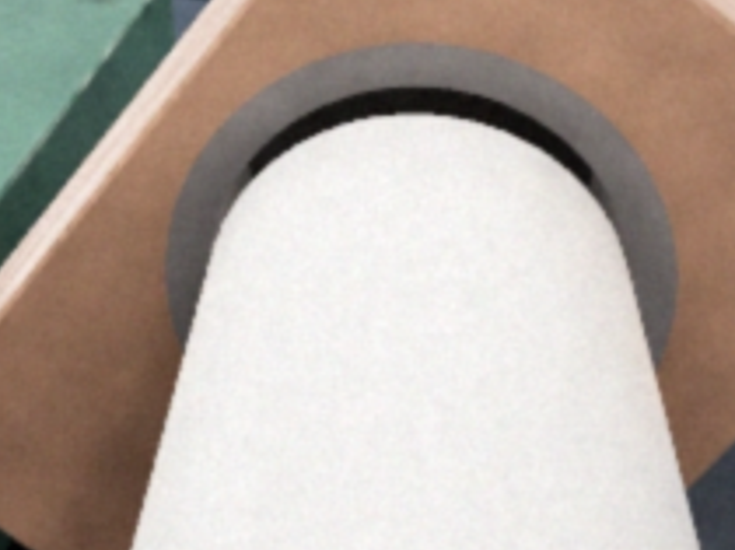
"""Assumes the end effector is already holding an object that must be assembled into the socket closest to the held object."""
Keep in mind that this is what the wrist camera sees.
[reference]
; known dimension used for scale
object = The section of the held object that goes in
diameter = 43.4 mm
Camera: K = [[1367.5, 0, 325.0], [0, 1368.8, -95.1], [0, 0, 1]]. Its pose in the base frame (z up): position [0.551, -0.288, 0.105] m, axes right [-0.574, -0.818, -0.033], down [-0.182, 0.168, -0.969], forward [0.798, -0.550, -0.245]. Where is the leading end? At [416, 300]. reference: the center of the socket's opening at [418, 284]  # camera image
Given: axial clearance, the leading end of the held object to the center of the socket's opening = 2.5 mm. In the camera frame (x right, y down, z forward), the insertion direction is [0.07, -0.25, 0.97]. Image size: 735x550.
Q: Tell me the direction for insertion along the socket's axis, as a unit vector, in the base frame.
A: [0.78, -0.63, 0.00]
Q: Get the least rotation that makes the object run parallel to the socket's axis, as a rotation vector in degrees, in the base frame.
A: [2, 2, 0]
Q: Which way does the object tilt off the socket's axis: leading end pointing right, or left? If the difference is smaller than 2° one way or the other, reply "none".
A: none
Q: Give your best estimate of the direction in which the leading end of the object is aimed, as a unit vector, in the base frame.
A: [0.77, -0.63, 0.05]
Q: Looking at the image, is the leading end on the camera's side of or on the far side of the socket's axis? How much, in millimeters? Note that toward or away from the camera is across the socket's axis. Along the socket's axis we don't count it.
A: Far side, 0.5 mm
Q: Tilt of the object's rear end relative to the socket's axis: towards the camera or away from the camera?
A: Away
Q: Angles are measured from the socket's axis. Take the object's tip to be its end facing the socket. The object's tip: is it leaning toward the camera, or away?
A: toward
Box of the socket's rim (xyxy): [209, 87, 630, 466]
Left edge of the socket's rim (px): [208, 277]
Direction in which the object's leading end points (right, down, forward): [0.07, -0.30, 0.95]
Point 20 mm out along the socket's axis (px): [417, 397]
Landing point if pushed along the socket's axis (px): [416, 288]
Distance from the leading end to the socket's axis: 0.5 mm
